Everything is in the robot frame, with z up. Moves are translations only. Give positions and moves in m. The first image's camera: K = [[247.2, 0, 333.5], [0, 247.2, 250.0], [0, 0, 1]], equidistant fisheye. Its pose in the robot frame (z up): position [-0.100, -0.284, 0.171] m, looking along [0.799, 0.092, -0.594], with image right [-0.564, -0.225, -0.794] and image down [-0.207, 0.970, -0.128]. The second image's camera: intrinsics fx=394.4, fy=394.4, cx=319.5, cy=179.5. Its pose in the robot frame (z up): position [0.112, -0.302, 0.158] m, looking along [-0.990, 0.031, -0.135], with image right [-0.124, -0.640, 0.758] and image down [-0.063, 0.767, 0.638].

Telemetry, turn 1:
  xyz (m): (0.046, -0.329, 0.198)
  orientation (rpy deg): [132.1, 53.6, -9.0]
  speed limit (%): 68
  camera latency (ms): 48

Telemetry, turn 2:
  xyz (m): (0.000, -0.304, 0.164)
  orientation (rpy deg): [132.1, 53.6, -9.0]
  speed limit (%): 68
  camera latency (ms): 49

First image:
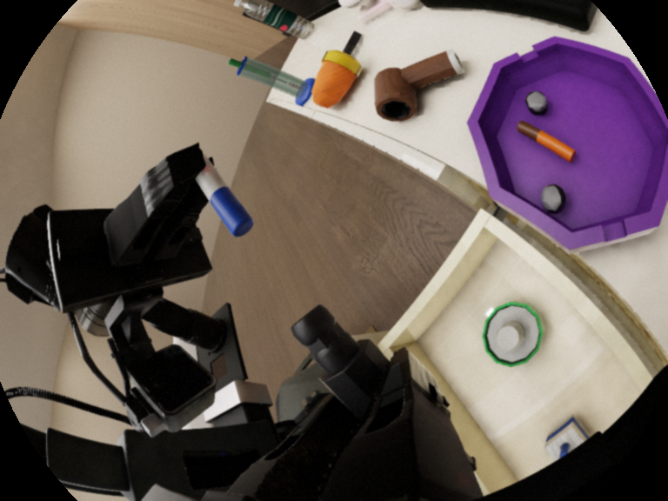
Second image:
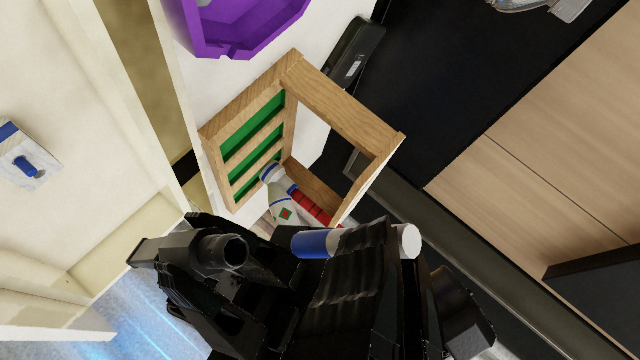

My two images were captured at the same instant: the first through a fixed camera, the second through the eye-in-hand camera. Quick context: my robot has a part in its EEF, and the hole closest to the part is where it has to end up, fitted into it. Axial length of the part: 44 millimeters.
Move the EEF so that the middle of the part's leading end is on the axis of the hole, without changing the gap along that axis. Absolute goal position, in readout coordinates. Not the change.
(0.002, -0.302, 0.164)
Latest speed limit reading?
68%
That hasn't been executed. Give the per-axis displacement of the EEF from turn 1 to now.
(-0.046, 0.025, -0.034)
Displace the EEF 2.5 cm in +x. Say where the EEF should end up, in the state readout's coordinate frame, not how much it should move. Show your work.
Now at (0.000, -0.304, 0.164)
Move by (0.025, 0.000, 0.000)
x: 0.000 + 0.025 = 0.025
y: -0.304 + 0.000 = -0.304
z: 0.164 + 0.000 = 0.164
Answer: (0.025, -0.304, 0.164)
